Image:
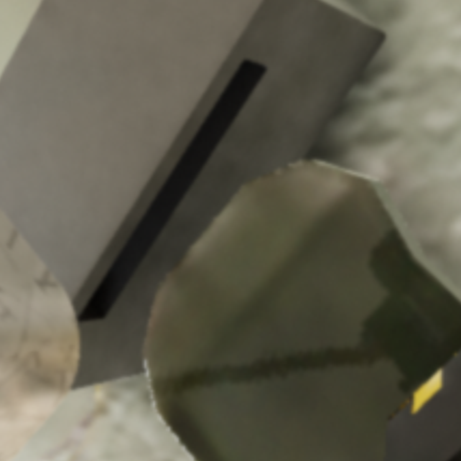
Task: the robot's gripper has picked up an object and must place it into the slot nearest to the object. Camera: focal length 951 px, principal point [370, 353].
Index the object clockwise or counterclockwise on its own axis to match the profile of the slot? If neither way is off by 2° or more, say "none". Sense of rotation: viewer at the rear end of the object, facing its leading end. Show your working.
Across its leading end, its midline runs from [156, 297] to [255, 173]
Matched to the slot, that would run from [155, 297] to [256, 173]
So it's rolled about 1° counterclockwise
Answer: none
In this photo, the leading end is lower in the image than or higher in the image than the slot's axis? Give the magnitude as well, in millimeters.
0.7 mm lower
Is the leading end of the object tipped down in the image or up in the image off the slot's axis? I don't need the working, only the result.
Up
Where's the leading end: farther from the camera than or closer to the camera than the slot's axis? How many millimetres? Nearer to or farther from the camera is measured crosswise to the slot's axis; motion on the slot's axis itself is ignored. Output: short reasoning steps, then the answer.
Leading end at [204, 237], slot at [168, 198]
Gap along the axis ≈ 7.1 mm
Pushed straight in, it lands at [176, 211]
Its miss has a component of 14.2 px farther from the camera
Scale that way ≈ 2.71 px/mm
Offset = 14.2 / 2.71 = 5.2 mm
Answer: 5.2 mm farther
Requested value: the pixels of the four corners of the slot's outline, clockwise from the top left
[244, 58], [268, 66], [104, 318], [75, 322]
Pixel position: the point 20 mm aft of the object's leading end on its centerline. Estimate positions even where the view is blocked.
[278, 322]
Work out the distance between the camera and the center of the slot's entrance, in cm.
16.5 cm
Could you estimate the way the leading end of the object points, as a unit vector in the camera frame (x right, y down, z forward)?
[-0.65, -0.73, 0.20]
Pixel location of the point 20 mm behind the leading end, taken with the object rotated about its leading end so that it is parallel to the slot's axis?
[286, 314]
